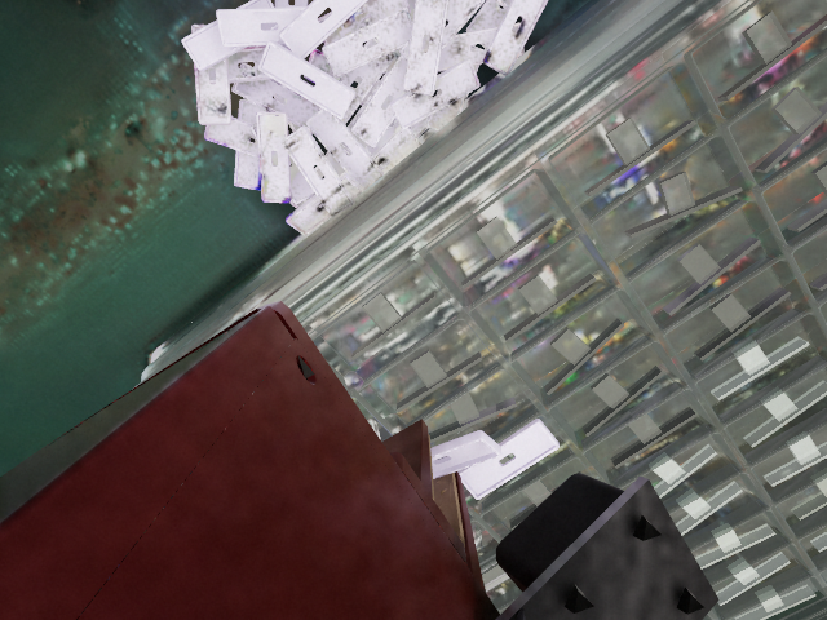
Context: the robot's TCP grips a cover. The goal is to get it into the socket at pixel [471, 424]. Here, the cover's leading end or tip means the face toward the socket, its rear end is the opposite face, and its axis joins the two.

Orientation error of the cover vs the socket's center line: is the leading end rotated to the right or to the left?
right

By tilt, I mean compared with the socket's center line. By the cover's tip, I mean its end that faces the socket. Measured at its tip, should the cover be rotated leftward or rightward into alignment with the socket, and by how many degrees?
Leftward, 9°

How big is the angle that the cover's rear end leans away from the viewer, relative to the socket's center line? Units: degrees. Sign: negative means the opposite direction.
20

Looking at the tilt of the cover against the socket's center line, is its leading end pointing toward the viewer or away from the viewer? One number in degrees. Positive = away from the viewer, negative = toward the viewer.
-20

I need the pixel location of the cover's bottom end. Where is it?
[441, 455]

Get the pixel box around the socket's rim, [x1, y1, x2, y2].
[402, 368, 539, 475]

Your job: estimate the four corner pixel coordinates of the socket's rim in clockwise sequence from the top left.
[402, 437], [504, 368], [539, 411], [440, 475]

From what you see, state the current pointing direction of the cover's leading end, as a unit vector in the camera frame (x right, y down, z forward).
[0.03, -0.71, 0.71]

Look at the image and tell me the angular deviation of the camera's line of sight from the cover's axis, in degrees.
60°

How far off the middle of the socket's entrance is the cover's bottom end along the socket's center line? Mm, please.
14.4 mm

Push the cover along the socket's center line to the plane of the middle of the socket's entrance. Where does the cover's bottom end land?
[437, 427]
